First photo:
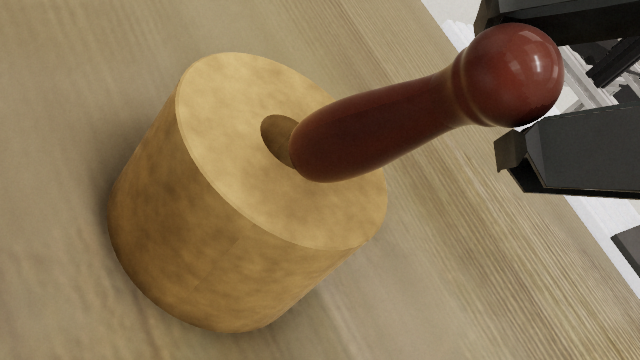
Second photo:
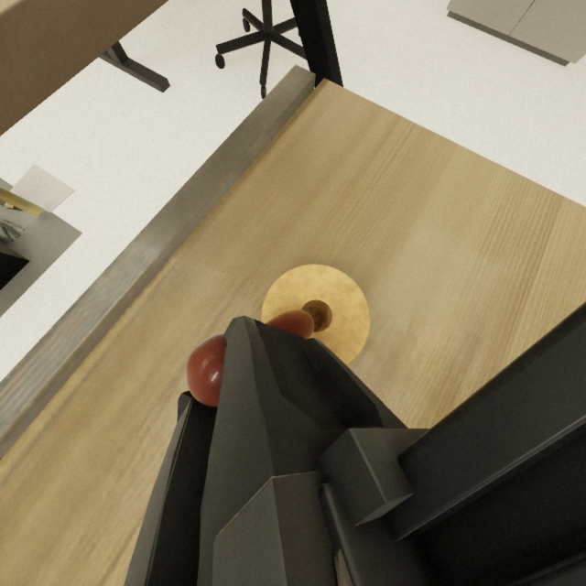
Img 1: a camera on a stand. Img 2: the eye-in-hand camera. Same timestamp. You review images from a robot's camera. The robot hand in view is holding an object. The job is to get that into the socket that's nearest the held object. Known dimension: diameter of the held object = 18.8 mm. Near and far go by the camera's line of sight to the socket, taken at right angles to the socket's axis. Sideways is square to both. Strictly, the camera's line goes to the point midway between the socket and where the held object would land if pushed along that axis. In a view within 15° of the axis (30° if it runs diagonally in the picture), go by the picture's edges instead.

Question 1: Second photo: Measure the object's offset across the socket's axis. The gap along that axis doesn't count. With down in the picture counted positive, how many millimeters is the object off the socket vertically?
6 mm

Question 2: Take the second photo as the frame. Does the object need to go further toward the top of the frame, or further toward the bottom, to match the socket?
Further toward the top

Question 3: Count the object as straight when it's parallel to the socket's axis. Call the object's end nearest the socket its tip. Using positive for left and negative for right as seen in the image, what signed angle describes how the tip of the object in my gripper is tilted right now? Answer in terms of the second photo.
-23°

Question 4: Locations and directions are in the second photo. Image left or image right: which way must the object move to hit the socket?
Image right

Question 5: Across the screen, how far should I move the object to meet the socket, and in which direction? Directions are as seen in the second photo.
11 mm to the right

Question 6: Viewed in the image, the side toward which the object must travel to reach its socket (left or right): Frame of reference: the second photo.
Right

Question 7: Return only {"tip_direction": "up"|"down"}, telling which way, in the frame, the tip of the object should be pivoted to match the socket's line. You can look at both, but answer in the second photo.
{"tip_direction": "down"}

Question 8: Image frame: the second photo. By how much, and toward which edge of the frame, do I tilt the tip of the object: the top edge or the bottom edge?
14° toward the bottom edge
